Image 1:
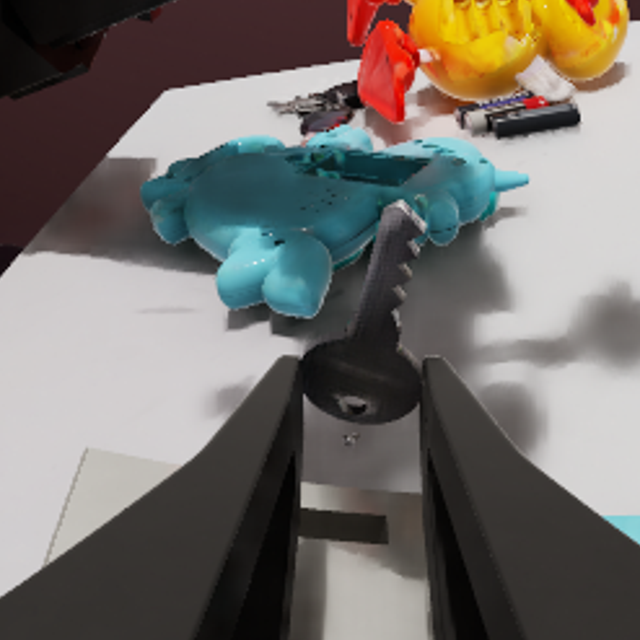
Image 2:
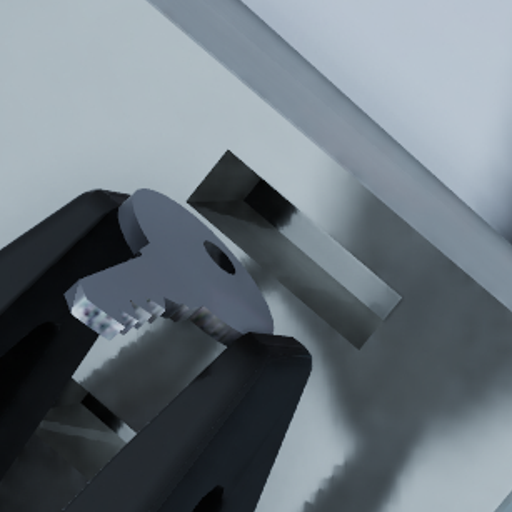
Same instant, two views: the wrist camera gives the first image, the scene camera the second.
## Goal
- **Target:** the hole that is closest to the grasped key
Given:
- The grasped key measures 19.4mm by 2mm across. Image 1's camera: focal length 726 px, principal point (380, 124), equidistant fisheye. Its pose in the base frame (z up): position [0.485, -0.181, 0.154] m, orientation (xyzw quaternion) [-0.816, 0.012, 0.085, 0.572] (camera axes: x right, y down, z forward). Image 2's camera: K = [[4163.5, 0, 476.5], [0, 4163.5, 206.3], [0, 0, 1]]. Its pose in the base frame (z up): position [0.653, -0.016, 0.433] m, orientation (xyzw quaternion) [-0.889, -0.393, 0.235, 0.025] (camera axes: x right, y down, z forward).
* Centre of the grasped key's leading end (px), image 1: (349, 417)
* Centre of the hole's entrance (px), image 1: (322, 524)
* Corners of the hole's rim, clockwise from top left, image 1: (258, 502), (386, 515), (388, 545), (255, 531)
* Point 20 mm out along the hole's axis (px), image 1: (337, 456)
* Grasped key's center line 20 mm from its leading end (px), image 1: (372, 330)
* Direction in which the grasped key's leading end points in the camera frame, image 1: [-0.19, 0.87, 0.45]
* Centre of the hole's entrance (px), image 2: (293, 249)
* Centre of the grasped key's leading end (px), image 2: (225, 259)
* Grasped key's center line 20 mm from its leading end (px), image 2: (161, 282)
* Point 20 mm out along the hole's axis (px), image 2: (247, 252)
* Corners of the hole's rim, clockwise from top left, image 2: (227, 148), (402, 297), (358, 350), (185, 201)
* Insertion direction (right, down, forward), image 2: [0.19, -0.01, 0.98]
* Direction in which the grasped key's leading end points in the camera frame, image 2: [0.25, -0.09, 0.96]
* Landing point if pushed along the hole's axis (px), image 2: (295, 254)
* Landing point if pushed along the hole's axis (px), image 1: (325, 525)
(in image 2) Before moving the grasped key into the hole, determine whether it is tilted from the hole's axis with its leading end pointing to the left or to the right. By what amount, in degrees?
3.4° right
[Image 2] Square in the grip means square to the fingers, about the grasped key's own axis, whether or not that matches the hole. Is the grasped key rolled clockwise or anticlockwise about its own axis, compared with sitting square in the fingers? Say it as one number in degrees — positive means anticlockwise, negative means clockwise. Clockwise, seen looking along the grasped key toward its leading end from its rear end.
-9.0
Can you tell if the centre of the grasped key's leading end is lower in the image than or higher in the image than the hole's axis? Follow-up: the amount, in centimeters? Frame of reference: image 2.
0.05 cm lower
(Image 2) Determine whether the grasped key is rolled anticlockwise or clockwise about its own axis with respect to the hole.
Clockwise
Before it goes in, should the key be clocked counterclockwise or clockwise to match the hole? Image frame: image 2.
counterclockwise
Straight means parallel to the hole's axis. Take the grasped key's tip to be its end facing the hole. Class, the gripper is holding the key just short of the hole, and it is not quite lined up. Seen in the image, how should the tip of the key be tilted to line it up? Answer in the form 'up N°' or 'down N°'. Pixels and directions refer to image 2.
down 5.0°
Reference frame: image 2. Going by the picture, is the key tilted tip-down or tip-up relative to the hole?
tip-up
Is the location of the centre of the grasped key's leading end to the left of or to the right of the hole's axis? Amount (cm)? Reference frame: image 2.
0.03 cm right
